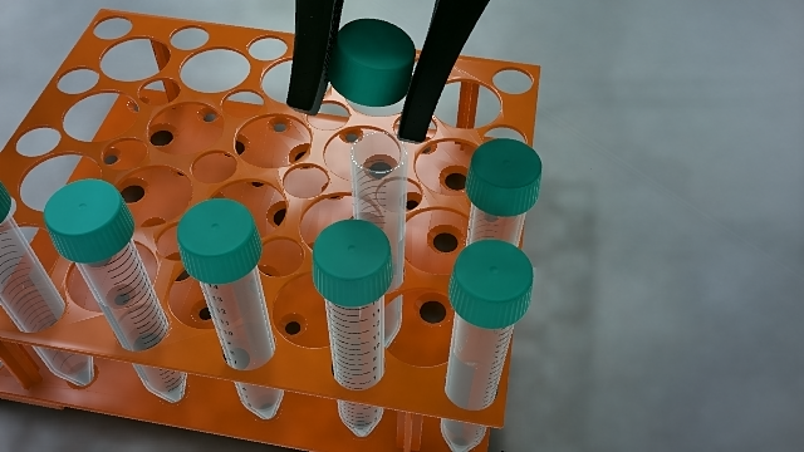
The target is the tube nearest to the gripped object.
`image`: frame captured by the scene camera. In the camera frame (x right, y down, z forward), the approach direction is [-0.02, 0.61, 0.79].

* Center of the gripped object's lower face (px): [368, 77]
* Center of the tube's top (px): [379, 152]
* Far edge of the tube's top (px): [378, 131]
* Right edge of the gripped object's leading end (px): [409, 83]
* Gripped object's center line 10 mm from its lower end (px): [375, 47]
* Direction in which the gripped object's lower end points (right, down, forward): [-0.21, 0.59, 0.78]
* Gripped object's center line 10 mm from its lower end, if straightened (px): [368, 46]
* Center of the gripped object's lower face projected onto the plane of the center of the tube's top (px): [370, 150]
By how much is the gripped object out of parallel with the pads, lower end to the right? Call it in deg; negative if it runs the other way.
0
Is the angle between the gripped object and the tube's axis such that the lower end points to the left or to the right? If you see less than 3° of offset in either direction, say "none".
Left
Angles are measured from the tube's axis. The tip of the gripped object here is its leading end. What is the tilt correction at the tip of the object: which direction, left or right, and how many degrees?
Right, 11°
